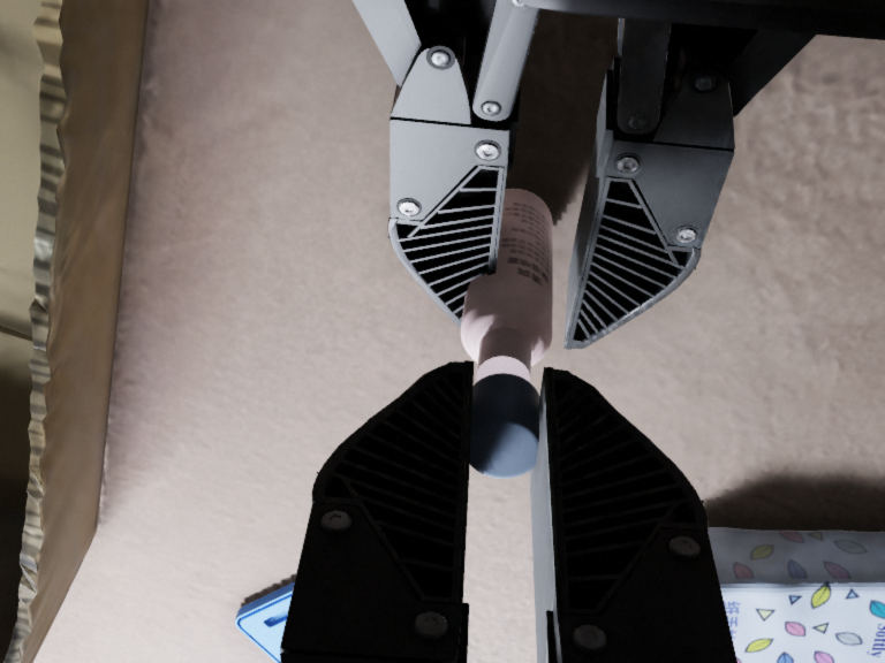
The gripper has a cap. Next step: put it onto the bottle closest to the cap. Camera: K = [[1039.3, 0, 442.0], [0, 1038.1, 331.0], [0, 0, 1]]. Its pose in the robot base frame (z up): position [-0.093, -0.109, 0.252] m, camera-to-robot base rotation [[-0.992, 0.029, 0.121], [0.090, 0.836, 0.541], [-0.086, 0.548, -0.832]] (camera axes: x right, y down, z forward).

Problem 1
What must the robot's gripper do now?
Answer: Shift the cap 4 mm away from the camera. Then push it straight on.
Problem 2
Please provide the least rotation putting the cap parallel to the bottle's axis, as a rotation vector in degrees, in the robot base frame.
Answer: [-1, 2, 0]
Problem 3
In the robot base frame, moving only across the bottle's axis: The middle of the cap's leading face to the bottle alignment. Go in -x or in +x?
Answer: +x
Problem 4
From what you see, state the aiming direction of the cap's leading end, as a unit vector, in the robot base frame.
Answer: [0.04, 0.01, -1.00]
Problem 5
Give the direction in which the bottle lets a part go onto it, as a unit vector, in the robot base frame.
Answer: [0.00, 0.00, -1.00]
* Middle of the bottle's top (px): [503, 378]
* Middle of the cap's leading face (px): [503, 402]
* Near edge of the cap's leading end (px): [505, 371]
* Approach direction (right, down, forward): [0.09, -0.55, 0.83]
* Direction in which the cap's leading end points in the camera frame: [0.05, -0.54, 0.84]
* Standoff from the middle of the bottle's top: 14 mm
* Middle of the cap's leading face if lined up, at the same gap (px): [500, 417]
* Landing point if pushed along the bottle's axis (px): [505, 363]
